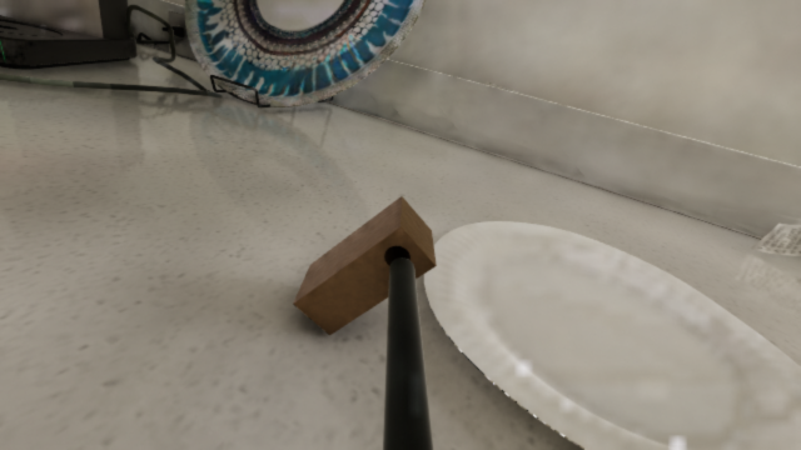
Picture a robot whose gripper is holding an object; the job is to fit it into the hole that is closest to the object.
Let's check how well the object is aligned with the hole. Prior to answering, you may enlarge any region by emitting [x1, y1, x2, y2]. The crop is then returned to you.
[350, 210, 480, 340]
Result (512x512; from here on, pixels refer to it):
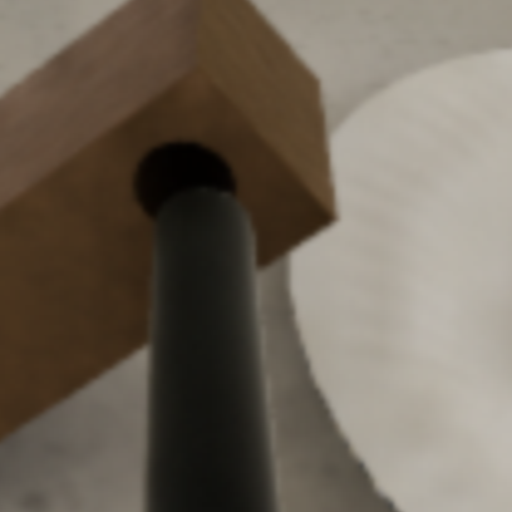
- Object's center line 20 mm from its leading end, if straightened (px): x=200, y=357
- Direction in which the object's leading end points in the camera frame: [0.00, -0.34, 0.94]

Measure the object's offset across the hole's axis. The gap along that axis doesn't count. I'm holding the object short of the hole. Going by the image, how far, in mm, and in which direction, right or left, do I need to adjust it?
2.1 mm, left

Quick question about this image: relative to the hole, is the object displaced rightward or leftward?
It's displaced rightward.

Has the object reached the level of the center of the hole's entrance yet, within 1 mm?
No
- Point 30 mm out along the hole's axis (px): x=176, y=366
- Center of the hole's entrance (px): x=184, y=186
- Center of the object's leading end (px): x=203, y=230
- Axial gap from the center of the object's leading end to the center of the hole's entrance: 9.5 mm

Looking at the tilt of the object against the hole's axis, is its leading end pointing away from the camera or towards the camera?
Away

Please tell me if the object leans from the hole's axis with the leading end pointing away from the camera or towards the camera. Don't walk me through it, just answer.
Away
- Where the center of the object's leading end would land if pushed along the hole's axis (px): x=204, y=181
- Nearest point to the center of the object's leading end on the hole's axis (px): x=182, y=236
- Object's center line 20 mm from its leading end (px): x=204, y=335
